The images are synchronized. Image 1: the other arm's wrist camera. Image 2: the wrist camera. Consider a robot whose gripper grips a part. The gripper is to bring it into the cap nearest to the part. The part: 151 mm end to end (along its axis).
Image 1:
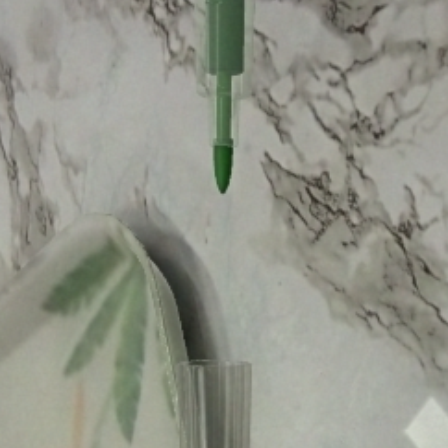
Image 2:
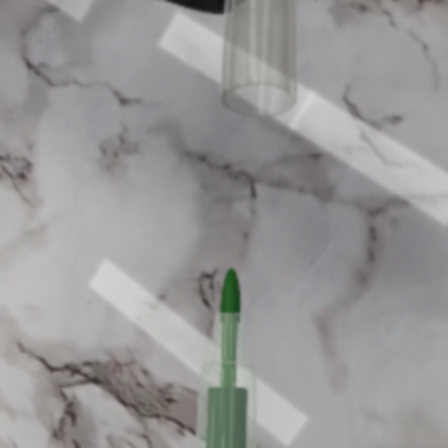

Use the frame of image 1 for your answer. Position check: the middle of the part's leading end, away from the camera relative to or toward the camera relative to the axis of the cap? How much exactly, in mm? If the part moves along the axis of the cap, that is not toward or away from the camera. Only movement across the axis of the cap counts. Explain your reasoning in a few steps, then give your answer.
Image 1: leading end at [222, 194], cap at [214, 363]
Image 2: leading end at [231, 267], cap at [258, 101]
Let g be the gap along the axis, d the offset away from image 1's camera, and s the offset to the right in image 1
s ≈ 1.1 mm
In image 1 it looks 22.9 mm out along the axis: 1.0 g + 0.08 d = 22.9
In image 2 it looks -3.1 mm across the axis (right is positive): 0.94 d - 0.33 s = -3.1
Solving: g = 23.1 mm, d = -2.9 mm
So: toward, 2.9 mm
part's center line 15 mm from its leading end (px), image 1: [224, 79]
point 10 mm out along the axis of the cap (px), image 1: [214, 292]
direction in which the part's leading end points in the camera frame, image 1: [-0.02, 0.99, 0.13]
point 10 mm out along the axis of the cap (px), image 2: [257, 171]
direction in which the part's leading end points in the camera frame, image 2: [0.03, -0.99, 0.10]
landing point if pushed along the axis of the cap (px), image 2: [235, 101]
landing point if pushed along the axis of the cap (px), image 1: [222, 365]
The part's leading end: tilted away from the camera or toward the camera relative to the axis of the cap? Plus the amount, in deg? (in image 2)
toward, 1°
